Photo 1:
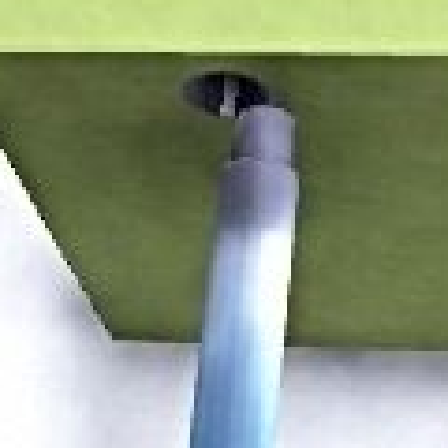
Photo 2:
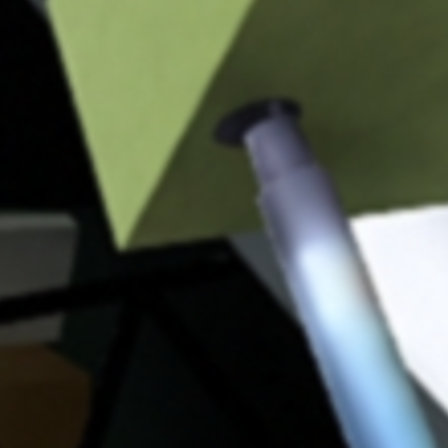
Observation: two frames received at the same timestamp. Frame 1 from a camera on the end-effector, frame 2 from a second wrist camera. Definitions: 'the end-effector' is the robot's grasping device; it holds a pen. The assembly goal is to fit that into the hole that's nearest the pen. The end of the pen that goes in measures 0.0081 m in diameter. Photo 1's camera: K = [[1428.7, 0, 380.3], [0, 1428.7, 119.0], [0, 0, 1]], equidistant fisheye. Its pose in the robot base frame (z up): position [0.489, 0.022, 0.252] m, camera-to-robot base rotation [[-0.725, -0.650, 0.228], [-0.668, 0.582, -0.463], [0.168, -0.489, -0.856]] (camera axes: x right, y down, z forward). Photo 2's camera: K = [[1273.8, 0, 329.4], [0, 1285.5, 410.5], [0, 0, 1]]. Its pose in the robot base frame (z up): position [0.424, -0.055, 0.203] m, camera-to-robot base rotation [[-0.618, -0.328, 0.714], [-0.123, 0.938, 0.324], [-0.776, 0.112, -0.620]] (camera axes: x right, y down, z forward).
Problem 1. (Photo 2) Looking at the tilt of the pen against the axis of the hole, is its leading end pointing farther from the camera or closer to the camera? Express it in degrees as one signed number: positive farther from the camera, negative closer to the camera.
-2.8
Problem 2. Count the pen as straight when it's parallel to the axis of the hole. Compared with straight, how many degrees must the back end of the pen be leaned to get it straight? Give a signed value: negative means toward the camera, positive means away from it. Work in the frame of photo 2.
-2.8°
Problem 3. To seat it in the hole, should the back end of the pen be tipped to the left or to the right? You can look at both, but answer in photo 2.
left
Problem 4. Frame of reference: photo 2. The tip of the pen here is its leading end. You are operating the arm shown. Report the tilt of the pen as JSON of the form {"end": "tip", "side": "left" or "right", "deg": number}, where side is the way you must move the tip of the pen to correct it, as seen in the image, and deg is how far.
{"end": "tip", "side": "right", "deg": 2.6}
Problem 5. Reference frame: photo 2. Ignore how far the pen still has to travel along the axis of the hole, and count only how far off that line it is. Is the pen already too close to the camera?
Yes
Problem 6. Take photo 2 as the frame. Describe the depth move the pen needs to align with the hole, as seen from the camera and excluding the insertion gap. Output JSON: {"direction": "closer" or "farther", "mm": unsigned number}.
{"direction": "farther", "mm": 4.4}
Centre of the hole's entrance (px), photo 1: (228, 96)
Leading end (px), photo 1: (266, 117)
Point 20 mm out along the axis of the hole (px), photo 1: (209, 267)
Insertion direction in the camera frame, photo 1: [0.05, -0.86, 0.50]
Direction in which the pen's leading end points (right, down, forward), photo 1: [0.07, -0.89, 0.45]
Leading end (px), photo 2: (271, 129)
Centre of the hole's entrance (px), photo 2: (257, 123)
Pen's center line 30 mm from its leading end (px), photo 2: (374, 398)
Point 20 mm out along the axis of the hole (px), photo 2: (313, 294)
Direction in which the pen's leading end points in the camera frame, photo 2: [-0.35, -0.92, 0.16]
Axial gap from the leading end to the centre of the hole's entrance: 3.2 mm
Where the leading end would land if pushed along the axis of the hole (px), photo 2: (262, 101)
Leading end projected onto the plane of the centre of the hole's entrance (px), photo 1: (268, 91)
